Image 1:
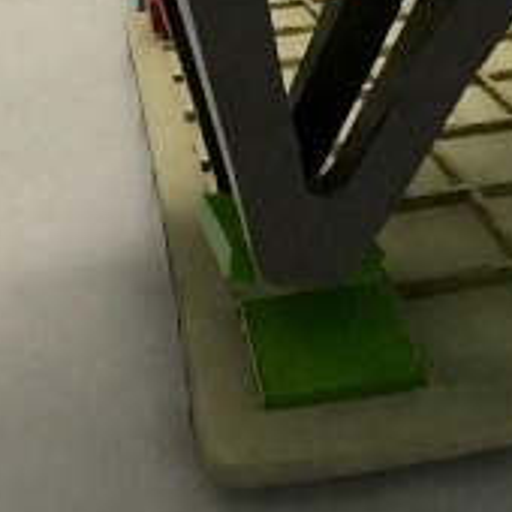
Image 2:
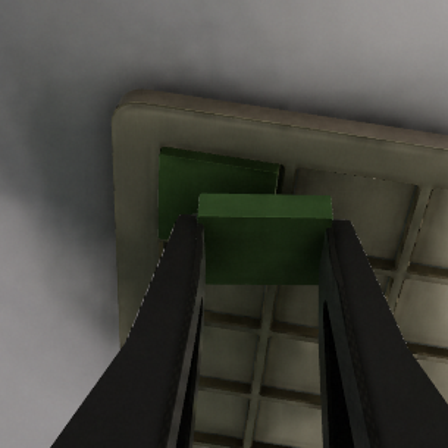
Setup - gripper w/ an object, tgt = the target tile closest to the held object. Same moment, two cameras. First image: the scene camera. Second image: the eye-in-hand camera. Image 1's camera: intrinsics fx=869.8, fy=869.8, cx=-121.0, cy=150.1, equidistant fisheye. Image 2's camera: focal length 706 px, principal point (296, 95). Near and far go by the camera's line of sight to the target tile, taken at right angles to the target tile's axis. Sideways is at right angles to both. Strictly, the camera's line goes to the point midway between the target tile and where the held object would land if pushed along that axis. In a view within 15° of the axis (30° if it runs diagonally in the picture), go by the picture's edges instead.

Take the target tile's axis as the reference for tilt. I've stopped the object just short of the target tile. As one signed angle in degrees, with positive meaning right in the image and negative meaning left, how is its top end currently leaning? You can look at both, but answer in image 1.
9°
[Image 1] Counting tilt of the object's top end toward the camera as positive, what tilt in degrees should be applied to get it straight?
11°
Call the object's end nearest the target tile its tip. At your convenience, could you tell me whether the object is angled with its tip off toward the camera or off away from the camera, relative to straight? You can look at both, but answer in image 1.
Toward
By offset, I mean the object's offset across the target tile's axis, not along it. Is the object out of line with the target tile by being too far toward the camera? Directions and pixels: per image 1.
No
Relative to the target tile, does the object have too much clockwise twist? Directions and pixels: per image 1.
No.
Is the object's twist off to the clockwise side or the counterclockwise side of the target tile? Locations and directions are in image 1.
counterclockwise
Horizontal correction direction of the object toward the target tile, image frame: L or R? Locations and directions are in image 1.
R
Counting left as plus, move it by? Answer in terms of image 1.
-7.4 mm
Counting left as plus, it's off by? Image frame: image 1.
7.4 mm
